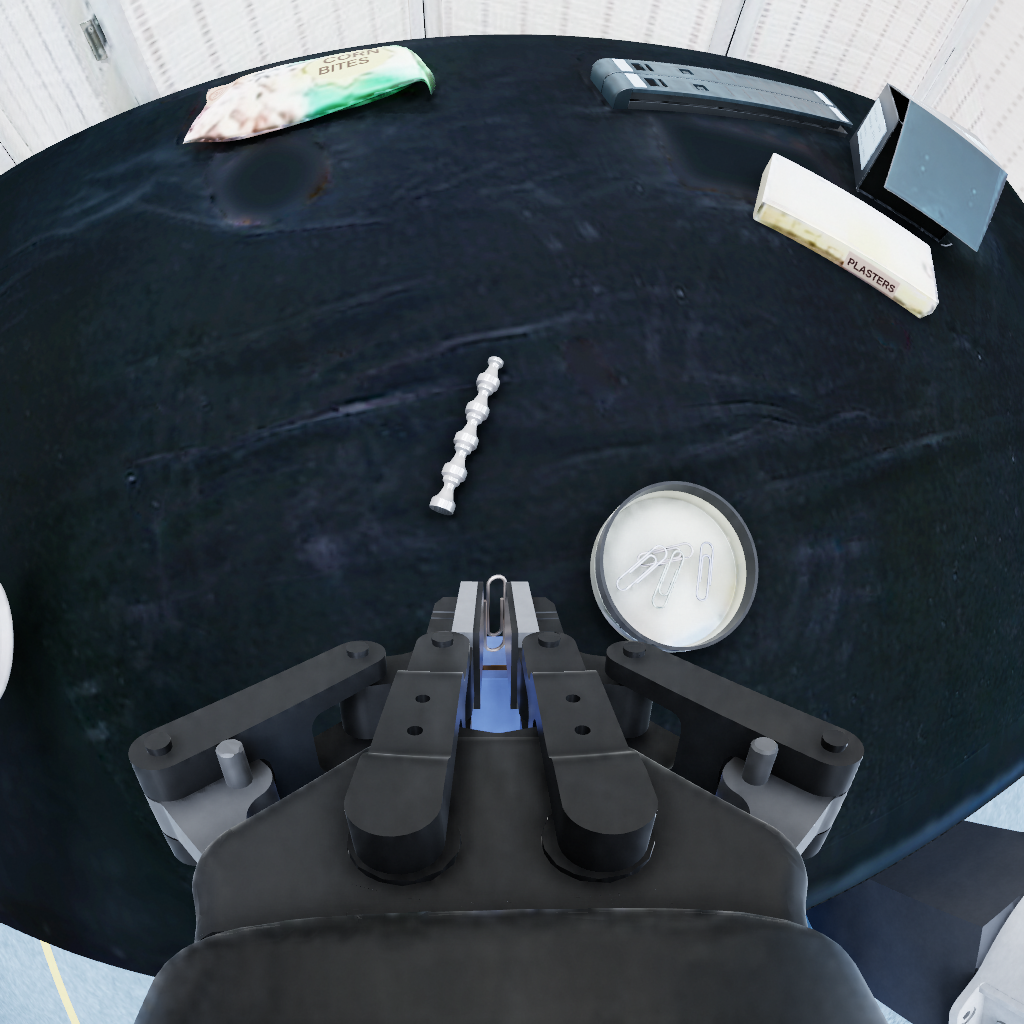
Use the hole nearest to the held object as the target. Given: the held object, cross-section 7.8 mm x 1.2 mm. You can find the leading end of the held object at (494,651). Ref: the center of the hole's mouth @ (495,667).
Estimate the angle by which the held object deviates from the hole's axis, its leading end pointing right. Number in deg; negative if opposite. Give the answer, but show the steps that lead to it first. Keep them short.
Leading end at (494,651)
20 mm back along its center line: (494,599)
If it were straight, that would be at (494,594)
The difference has a component of 0.0 px right
At about 3.28 px/mm, that's 0.0 / 3.28 = 0.0 mm
Its back end leans asin(0.0 / 20) = 0° that way
So: 0

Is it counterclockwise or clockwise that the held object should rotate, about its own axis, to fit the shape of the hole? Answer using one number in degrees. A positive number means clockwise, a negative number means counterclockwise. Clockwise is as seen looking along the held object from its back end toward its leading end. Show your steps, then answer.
Across its leading end, its midline runs from (486,653) to (503,649)
Matched to the hole, that would run from (485,651) to (503,651)
So it's rolled about 20° counterclockwise
So: 20

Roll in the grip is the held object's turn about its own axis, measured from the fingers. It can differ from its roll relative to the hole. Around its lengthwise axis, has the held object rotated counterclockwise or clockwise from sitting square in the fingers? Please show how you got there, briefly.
Across its leading end, its midline runs from (486,653) to (503,649)
Square in the fingers, that would run from (485,651) to (503,651)
So it's rolled about 21° counterclockwise
So: counterclockwise

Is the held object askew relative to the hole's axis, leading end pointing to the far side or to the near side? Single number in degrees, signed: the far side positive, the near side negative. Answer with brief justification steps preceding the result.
Leading end at (494,651)
20 mm back along its center line: (494,599)
If it were straight, that would be at (494,594)
The difference has a component of 4.1 px to the near side
At about 1.23 px/mm, that's 4.1 / 1.23 = 3.3 mm
Its back end leans asin(3.3 / 20) = 9° that way, so its leading end points to the far side
So: 9

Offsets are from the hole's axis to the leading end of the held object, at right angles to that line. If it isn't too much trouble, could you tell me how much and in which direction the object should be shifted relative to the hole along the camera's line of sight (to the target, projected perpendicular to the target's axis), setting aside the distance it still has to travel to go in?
3.3 mm away from the camera

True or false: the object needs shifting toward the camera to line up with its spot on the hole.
False
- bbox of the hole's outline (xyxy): [481, 665, 510, 670]
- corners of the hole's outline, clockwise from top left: (481,665), (510,665), (510,669), (481,670)
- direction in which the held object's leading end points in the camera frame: [-0.02, 0.92, 0.38]
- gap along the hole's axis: 8.0 mm
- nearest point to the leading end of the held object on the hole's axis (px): (496,646)
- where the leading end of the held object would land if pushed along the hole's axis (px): (494,672)
